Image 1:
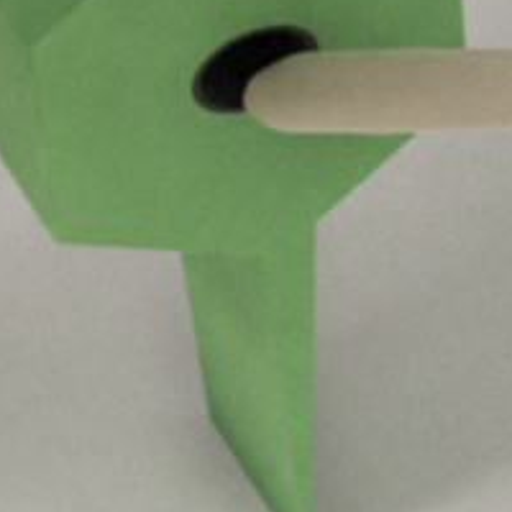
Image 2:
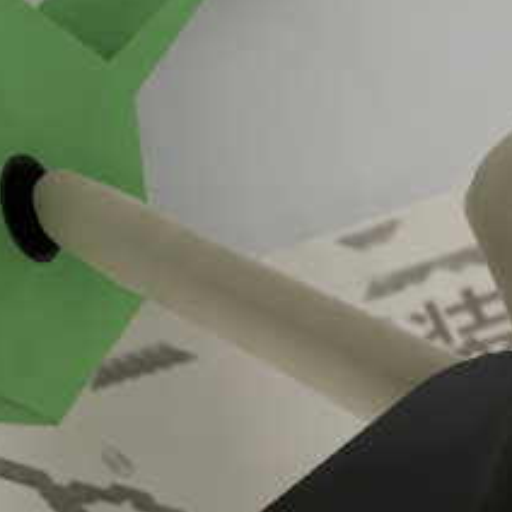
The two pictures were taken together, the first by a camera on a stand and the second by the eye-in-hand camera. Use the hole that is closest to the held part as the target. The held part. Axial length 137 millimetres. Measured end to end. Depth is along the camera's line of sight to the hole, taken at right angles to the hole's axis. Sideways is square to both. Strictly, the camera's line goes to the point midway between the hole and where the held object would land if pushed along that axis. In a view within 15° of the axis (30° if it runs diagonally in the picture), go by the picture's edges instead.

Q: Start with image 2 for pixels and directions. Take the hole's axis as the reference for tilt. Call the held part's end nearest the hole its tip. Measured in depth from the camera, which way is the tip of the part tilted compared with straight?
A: Away from the camera
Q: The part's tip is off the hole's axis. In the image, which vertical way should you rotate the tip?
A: Down
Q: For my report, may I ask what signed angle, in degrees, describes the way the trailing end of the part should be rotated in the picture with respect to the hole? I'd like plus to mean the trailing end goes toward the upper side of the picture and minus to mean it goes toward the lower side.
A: +10°
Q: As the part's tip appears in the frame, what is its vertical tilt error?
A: Tip tilted up
